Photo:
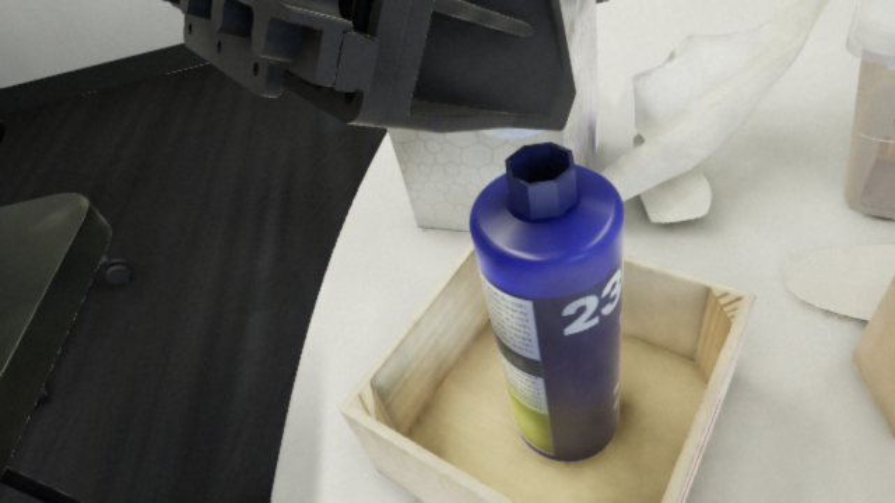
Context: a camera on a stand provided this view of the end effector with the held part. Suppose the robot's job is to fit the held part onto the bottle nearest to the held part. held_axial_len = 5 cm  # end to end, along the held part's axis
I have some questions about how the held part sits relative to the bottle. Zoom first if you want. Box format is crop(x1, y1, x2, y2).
crop(430, 60, 590, 220)
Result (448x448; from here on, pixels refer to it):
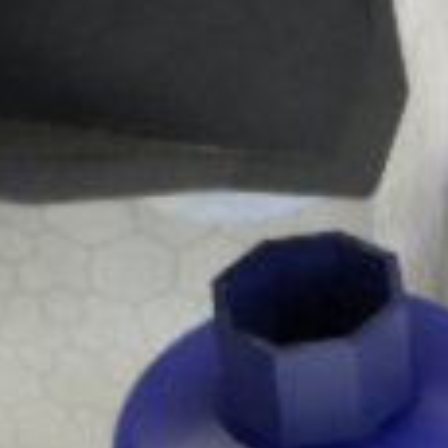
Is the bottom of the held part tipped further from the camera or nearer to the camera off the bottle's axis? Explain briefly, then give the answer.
Bottom at (251,153)
10 mm back along its center line: (238,71)
If it were straight, that would be at (242,72)
The difference has a component of 1.7 px further from the camera
At about 4.79 px/mm, that's 1.7 / 4.79 = 0.4 mm
Its top leans asin(0.4 / 10) = 2° that way, so its bottom points nearer to the camera
Answer: Nearer
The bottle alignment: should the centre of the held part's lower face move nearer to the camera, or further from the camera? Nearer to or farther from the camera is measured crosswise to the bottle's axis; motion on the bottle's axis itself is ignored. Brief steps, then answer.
Bottom at (251,153), bottle at (305,290)
Gap along the axis ≈ 9.3 mm
Pushed straight on, it lands at (259,223)
Its miss has a component of 72.4 px further from the camera
Scale that way ≈ 5.3 px/mm
Offset = 72.4 / 5.3 = 13.7 mm
Answer: Nearer
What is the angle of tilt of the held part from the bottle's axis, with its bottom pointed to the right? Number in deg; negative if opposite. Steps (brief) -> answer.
Bottom at (251,153)
10 mm back along its center line: (238,71)
If it were straight, that would be at (242,72)
The difference has a component of 3.7 px to the left
At about 9.41 px/mm, that's 3.7 / 9.41 = 0.4 mm
Its top leans asin(0.4 / 10) = 2° that way, so its bottom points to the right
Answer: 2
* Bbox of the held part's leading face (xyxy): [129, 88, 377, 224]
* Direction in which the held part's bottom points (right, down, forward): [0.23, 0.71, 0.66]
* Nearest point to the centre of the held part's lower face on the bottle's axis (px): (299,218)
